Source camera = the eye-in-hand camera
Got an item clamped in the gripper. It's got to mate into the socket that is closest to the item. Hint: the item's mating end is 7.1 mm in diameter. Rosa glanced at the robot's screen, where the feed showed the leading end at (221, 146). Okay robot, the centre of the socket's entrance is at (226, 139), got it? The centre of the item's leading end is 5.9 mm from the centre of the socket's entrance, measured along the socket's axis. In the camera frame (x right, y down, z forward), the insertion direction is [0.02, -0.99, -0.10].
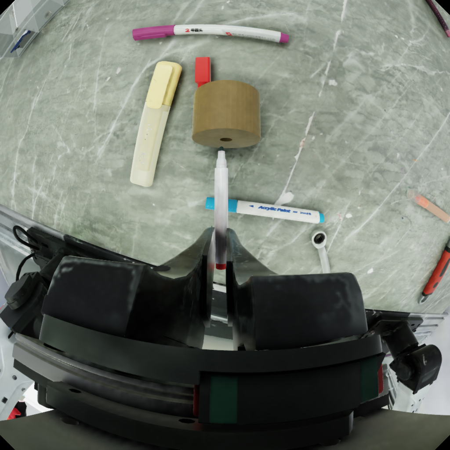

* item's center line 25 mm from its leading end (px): (221, 181)
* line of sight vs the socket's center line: 72.8°
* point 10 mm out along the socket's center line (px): (225, 153)
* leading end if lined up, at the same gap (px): (225, 147)
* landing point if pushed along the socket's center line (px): (221, 138)

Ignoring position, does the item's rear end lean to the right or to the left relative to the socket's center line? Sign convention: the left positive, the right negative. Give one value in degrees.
-1.0

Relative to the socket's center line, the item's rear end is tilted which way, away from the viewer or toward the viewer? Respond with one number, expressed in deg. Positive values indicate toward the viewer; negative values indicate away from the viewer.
-1.3

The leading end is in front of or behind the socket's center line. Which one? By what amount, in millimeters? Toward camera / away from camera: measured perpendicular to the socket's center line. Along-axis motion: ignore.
Can't tell exactly from this view: probably between 11 mm in front and 1 mm in front. I'd look again from closer, or from another side.
